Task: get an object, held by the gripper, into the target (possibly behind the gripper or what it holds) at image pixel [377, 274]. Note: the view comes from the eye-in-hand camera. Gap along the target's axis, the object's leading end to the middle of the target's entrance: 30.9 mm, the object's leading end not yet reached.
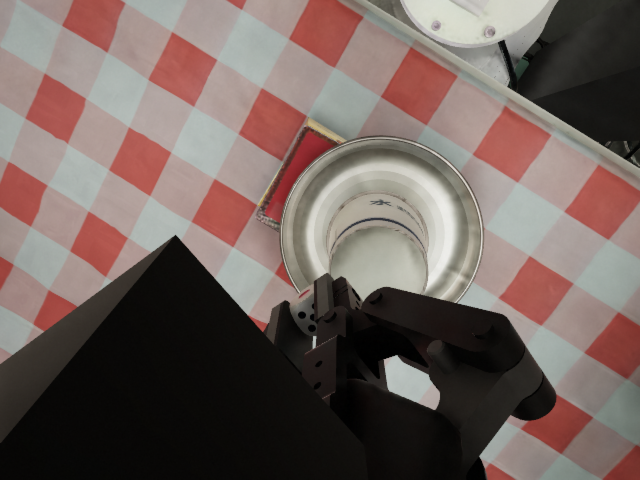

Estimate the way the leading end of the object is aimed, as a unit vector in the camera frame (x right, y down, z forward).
[0.08, -0.26, 0.96]
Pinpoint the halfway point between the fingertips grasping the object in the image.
(313, 313)
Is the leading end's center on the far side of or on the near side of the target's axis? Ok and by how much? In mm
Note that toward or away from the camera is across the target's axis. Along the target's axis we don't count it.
Far side, 9.9 mm
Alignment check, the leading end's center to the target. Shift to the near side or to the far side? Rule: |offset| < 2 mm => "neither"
Near side
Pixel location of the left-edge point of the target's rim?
(330, 265)
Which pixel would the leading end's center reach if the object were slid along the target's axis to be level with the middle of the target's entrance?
(324, 282)
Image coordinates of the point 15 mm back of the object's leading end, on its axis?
(314, 314)
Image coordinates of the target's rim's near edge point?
(386, 227)
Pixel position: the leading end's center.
(317, 301)
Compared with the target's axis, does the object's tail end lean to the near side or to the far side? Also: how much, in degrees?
Far side, 3.2°
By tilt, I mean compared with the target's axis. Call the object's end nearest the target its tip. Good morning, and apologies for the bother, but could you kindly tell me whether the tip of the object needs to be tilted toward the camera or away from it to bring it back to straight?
Away
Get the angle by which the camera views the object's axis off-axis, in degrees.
23.1°
